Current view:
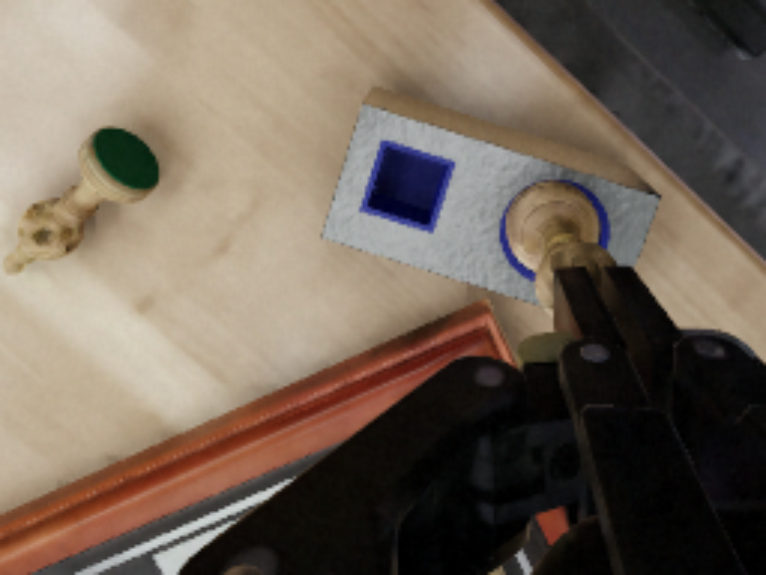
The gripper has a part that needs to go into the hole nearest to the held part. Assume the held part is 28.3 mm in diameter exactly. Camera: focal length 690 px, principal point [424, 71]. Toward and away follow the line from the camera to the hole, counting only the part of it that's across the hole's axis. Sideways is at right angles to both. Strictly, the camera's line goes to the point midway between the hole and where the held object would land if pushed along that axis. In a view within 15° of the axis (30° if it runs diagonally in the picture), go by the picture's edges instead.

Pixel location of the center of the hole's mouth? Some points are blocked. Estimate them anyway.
[554, 232]
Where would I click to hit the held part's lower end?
[550, 223]
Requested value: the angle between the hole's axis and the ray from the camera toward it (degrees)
22
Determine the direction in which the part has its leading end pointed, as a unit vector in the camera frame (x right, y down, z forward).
[0.01, -0.14, 0.99]
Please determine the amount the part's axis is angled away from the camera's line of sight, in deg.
22
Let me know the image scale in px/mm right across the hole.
3.2
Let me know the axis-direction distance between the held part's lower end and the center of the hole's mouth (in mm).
1.5
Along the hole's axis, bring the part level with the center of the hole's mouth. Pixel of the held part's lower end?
[549, 221]
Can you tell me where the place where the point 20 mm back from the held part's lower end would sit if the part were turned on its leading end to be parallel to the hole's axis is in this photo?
[561, 247]
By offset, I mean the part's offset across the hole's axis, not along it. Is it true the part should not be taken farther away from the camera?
No
